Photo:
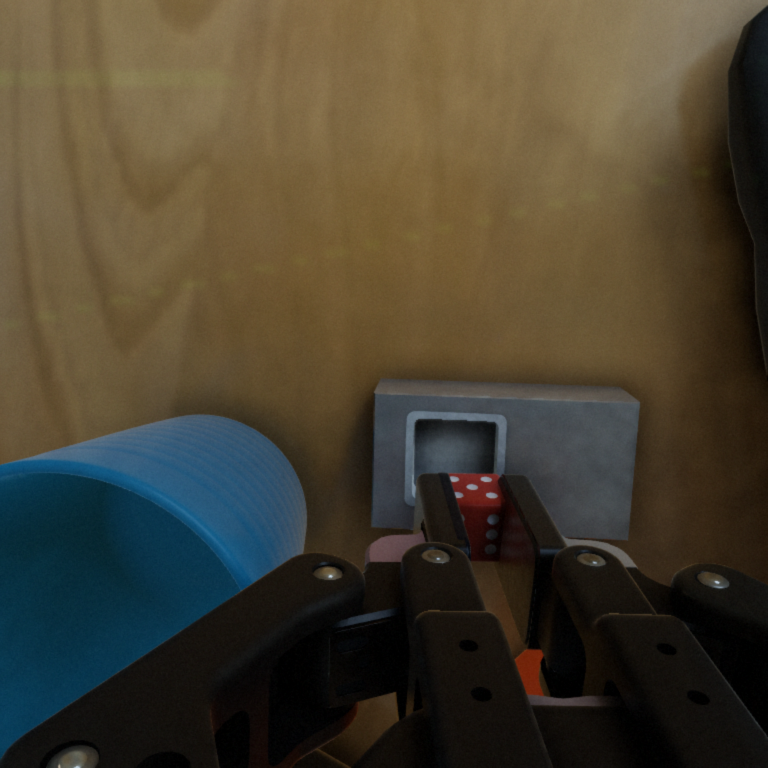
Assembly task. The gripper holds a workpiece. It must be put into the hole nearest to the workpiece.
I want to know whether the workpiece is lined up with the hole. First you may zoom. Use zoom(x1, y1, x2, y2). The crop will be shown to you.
zoom(340, 360, 580, 600)
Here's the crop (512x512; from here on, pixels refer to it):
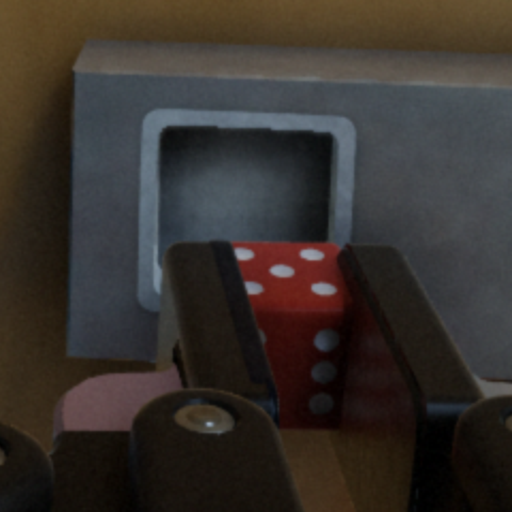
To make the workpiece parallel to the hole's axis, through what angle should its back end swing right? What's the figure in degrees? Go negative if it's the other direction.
-5
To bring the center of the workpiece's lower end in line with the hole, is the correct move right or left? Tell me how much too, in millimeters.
left, 2.0 mm
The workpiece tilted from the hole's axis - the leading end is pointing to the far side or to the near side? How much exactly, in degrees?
near side, 10°
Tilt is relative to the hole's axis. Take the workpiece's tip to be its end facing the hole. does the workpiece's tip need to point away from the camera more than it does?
yes
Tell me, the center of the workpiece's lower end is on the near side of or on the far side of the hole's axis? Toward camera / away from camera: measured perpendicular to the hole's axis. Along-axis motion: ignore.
far side
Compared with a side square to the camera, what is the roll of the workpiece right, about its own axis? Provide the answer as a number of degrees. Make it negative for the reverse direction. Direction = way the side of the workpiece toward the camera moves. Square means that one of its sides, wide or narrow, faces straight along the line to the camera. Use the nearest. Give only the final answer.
17
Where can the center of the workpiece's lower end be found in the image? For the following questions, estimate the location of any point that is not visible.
(267, 298)
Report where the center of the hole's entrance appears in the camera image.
(244, 215)
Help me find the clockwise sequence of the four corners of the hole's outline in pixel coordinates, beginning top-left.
(157, 124), (339, 131), (330, 305), (152, 296)
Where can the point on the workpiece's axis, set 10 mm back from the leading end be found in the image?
(280, 344)
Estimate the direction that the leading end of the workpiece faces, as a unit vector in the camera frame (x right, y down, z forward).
[-0.03, -0.34, 0.94]
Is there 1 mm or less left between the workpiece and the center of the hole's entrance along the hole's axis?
no
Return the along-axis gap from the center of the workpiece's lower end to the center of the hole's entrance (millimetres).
10.1 mm
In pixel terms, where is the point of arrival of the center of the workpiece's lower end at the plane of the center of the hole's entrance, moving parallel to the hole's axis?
(265, 270)
